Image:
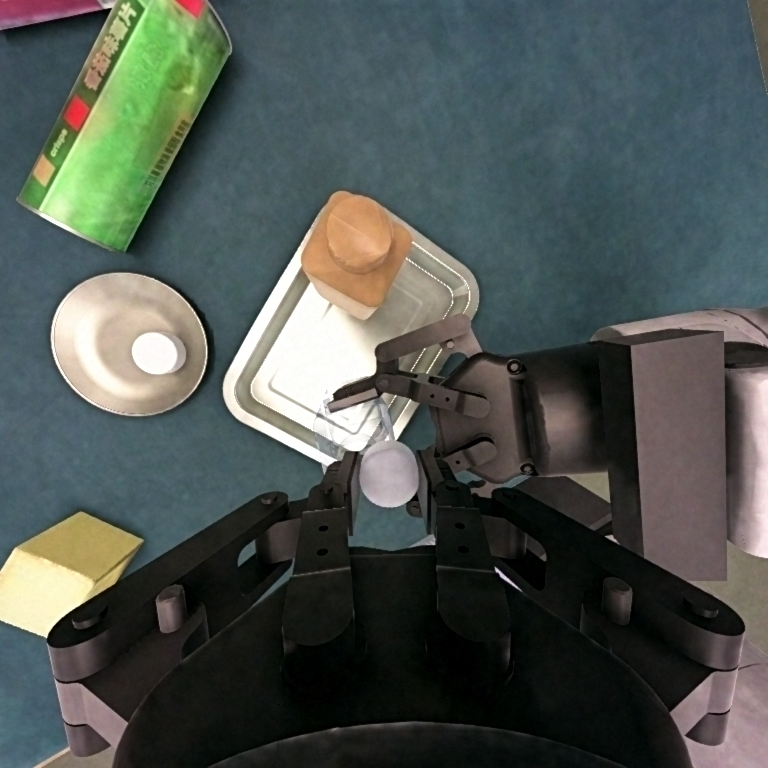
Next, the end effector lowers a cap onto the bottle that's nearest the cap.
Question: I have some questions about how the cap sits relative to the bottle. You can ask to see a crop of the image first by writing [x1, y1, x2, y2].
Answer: [310, 330, 520, 540]
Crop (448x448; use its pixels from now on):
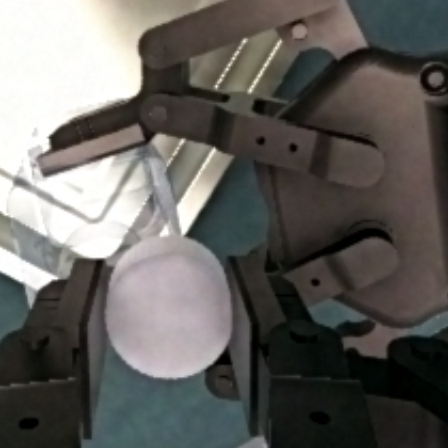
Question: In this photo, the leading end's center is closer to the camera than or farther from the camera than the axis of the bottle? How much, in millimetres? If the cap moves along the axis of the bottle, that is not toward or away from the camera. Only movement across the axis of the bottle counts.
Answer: Farther, 4 mm
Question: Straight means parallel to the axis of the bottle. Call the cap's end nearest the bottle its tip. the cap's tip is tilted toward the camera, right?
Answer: no
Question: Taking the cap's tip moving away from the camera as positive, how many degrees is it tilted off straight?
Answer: 4°
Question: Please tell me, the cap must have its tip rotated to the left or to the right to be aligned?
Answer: To the left.
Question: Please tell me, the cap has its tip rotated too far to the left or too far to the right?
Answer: Too far to the right.
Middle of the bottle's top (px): (102, 258)
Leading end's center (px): (168, 293)
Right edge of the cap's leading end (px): (227, 281)
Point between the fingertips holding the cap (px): (167, 307)
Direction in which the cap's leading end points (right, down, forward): [0.00, -0.09, 1.00]
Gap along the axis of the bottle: 23 mm
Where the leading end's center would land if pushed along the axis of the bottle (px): (157, 259)
